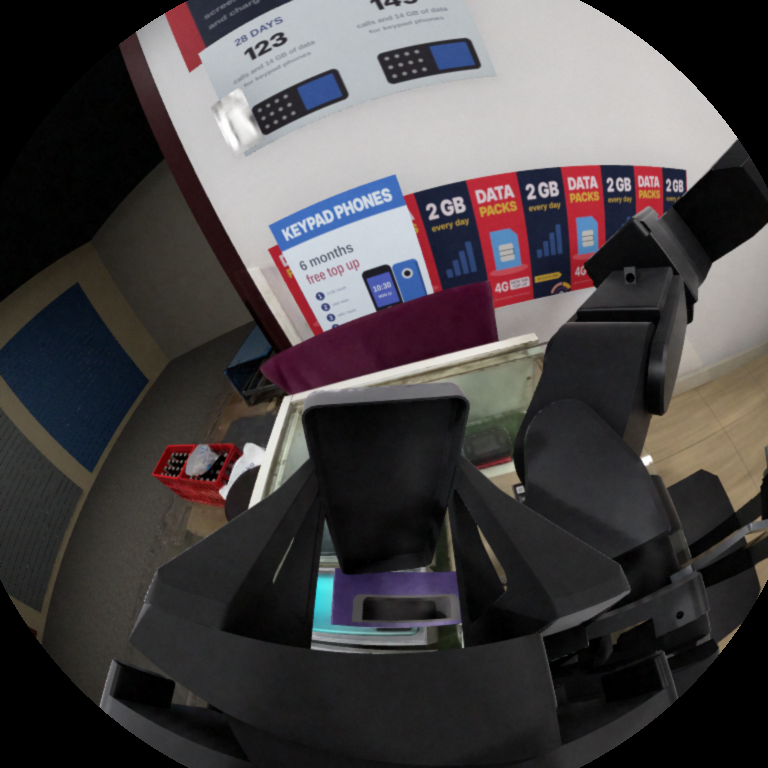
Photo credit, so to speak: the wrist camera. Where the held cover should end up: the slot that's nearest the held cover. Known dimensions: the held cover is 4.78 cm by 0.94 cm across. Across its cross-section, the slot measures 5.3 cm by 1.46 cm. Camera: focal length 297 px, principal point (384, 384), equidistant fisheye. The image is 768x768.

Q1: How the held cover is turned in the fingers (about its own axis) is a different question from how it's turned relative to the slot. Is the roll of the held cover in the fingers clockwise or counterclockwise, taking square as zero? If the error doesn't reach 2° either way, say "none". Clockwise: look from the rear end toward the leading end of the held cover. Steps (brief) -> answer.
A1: Across its leading end, its midline runs from (345, 568) to (426, 559)
Square in the fingers, that would run from (345, 564) to (426, 563)
So it's rolled about 6° counterclockwise
=> counterclockwise
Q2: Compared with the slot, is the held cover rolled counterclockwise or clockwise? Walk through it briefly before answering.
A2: Across its leading end, its midline runs from (345, 568) to (426, 559)
Matched to the slot, that would run from (345, 564) to (426, 563)
So it's rolled about 6° counterclockwise
=> counterclockwise
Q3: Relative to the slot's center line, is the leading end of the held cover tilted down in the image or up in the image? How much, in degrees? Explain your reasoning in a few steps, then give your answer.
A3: Leading end at (386, 564)
50 mm back along its center line: (386, 517)
If it were straight, that would be at (408, 541)
The difference has a component of 24.3 px up in the image
At about 2.24 px/mm, that's 24.3 / 2.24 = 10.8 mm
Its rear end leans asin(10.8 / 50) = 12° that way, so its leading end points down in the image
=> down, 12°
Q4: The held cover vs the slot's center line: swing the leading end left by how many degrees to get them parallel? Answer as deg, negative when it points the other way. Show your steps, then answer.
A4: Leading end at (386, 564)
50 mm back along its center line: (386, 517)
If it were straight, that would be at (408, 541)
The difference has a component of 20.6 px left
At about 2.4 px/mm, that's 20.6 / 2.4 = 8.6 mm
Its rear end leans asin(8.6 / 50) = 10° that way, so its leading end points right
=> 10
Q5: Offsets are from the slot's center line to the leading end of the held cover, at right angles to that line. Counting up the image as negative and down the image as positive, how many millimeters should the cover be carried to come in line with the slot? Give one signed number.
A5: +24.9 mm
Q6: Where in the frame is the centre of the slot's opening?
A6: (408, 609)
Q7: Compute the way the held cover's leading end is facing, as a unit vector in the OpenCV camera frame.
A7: [0.00, 0.85, 0.52]
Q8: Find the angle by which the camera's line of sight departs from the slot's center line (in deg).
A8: 14°
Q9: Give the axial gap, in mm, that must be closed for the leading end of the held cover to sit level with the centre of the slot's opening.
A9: Hard to tell from nearly end-on: about 7 to 27 mm. A look from the side would help.
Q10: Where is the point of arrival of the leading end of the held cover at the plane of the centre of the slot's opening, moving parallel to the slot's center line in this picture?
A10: (380, 570)
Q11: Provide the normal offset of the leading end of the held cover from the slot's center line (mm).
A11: 29.7 mm
